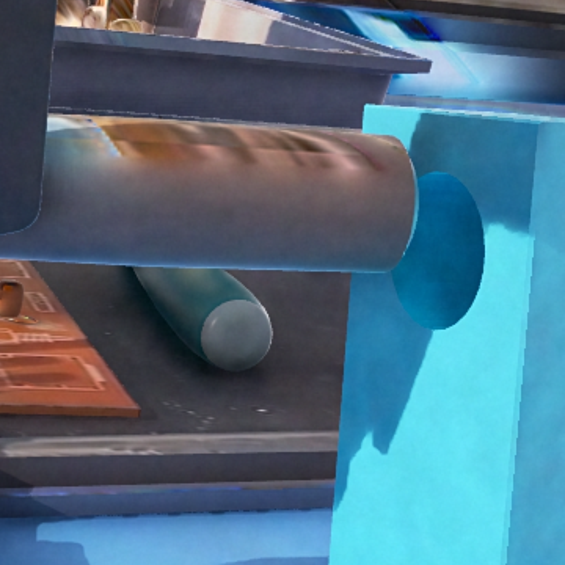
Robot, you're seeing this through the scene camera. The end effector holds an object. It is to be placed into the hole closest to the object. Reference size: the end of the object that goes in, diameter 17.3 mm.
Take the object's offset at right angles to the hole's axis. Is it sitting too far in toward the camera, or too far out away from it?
Too far out away from it

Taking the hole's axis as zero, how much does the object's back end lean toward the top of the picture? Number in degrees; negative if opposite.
1

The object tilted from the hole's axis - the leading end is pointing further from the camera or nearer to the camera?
nearer

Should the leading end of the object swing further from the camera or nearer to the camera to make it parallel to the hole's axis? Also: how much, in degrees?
further, 12°

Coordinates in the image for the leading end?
[397, 204]

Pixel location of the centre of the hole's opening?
[435, 250]

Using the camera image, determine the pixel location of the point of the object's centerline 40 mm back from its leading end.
[83, 189]

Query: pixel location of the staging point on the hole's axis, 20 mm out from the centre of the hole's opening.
[300, 249]

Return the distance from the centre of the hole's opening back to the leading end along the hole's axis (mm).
4.7 mm

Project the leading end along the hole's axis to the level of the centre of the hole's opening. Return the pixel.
[427, 205]

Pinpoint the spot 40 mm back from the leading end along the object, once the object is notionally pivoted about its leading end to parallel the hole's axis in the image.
[106, 197]
